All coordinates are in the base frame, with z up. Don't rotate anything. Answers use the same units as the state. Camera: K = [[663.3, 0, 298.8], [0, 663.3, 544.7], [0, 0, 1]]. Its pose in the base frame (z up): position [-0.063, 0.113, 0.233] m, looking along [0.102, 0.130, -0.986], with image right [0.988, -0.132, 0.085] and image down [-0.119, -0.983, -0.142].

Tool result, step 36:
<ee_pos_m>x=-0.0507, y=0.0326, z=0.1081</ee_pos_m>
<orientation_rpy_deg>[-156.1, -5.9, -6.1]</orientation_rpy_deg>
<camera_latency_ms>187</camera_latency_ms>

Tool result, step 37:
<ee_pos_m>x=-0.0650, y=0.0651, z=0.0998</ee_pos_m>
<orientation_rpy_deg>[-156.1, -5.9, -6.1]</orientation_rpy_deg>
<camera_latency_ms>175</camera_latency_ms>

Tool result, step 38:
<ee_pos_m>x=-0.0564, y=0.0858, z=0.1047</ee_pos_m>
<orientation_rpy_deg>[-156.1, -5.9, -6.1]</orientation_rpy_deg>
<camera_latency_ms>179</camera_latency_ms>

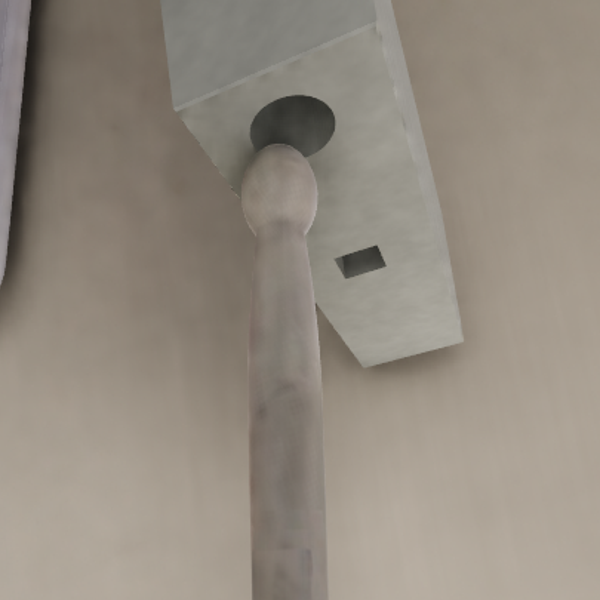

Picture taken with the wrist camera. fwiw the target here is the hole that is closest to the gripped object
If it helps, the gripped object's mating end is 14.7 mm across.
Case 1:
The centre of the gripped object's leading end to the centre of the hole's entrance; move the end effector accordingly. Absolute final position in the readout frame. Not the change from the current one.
x=-0.0538, y=0.0863, z=0.1091
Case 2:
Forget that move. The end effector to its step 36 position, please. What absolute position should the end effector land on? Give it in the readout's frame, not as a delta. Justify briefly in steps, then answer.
Now at x=-0.0564, y=0.0858, z=0.1047
Move by x=0.0057, y=-0.0532, z=0.0034
x: -0.0564 + 0.0057 = -0.0507
y: 0.0858 - 0.0532 = 0.0326
z: 0.1047 + 0.0034 = 0.1081
Final answer: x=-0.0507, y=0.0326, z=0.1081
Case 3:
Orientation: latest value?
[-156.1, -5.9, -6.1]
